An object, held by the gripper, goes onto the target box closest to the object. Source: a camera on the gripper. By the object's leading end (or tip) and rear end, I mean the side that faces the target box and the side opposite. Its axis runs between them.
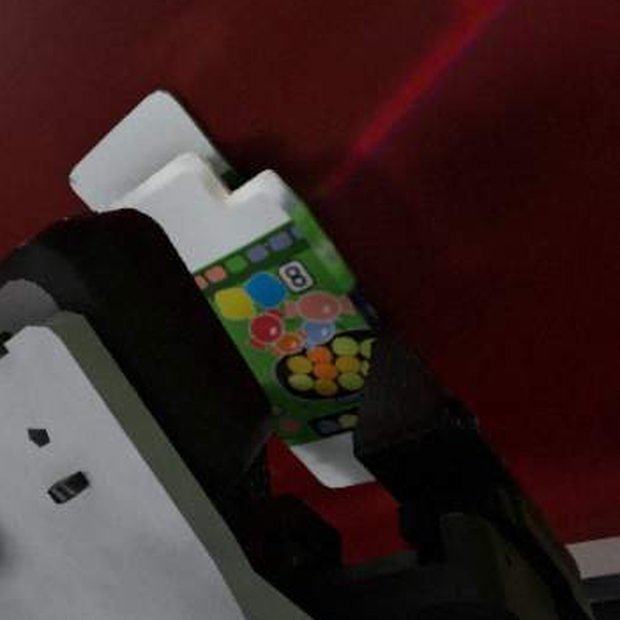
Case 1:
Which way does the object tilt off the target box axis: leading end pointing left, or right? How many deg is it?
right, 8 deg
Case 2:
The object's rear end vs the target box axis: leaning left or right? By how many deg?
left, 8 deg
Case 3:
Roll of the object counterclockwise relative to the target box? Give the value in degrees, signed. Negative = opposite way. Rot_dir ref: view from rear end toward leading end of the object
+1
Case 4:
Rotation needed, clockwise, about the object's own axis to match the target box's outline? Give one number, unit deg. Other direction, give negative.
+1
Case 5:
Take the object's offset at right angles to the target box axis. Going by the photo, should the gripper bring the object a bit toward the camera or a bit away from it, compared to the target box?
A bit away from the camera, 3.8 mm.
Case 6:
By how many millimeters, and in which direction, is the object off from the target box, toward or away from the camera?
3.8 mm toward the camera
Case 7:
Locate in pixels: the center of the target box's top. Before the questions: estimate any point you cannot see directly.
(235, 304)
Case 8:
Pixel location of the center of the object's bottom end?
(294, 347)
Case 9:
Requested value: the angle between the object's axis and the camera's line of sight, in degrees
42 deg
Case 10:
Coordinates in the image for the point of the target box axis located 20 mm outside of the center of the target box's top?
(226, 342)
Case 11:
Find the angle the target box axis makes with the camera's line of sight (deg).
38 deg
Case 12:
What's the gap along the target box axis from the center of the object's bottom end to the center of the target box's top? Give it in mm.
20.8 mm
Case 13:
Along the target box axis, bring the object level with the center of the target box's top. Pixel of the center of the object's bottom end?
(299, 307)
